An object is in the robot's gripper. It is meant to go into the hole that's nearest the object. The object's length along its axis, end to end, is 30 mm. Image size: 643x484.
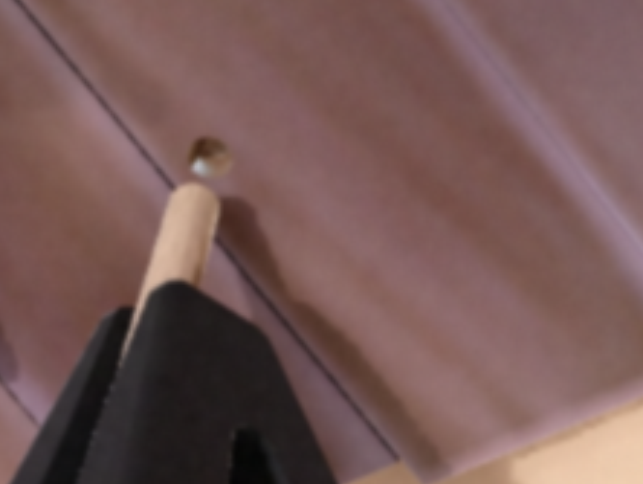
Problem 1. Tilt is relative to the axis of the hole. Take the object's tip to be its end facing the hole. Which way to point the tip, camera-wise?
Away from the camera.
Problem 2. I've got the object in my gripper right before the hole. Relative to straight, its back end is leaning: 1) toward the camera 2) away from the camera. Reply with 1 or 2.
2
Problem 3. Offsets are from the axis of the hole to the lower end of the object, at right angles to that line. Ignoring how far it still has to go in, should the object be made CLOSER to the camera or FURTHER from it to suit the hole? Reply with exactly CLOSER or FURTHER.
CLOSER
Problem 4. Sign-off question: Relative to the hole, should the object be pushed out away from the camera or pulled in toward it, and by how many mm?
In toward the camera, 0.9 mm
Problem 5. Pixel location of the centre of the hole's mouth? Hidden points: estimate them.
(209, 158)
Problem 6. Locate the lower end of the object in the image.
(195, 200)
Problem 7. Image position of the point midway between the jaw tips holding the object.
(184, 318)
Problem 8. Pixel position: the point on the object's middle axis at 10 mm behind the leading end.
(179, 259)
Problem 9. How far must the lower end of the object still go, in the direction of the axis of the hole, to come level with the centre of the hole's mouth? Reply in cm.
0.83 cm
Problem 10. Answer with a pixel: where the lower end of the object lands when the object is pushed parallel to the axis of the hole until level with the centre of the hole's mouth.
(211, 166)
